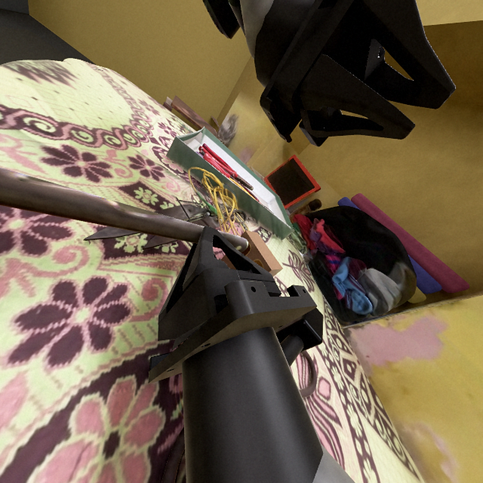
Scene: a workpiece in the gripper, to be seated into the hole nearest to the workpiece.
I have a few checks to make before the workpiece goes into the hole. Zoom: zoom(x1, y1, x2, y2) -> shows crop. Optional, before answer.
zoom(170, 200, 270, 300)
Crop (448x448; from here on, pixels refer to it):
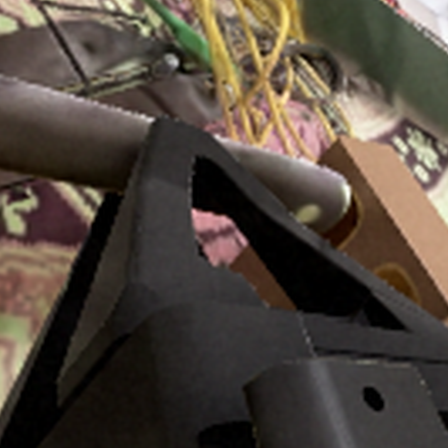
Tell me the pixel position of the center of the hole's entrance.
(331, 217)
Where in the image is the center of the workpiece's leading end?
(329, 203)
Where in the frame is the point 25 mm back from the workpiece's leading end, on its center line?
(265, 188)
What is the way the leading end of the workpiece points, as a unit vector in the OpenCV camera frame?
[0.71, 0.19, 0.68]
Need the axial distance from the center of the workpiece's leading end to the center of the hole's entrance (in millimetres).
2.1 mm
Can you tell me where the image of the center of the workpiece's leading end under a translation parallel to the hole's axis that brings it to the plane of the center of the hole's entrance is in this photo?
(334, 204)
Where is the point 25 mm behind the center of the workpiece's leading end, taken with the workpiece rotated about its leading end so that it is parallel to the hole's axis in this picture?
(267, 197)
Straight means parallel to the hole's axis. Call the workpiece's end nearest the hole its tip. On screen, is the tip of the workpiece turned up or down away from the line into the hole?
down
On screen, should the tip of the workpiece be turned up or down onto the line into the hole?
up
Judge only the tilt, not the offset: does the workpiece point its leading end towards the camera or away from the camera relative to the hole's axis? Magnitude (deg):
towards, 3 deg
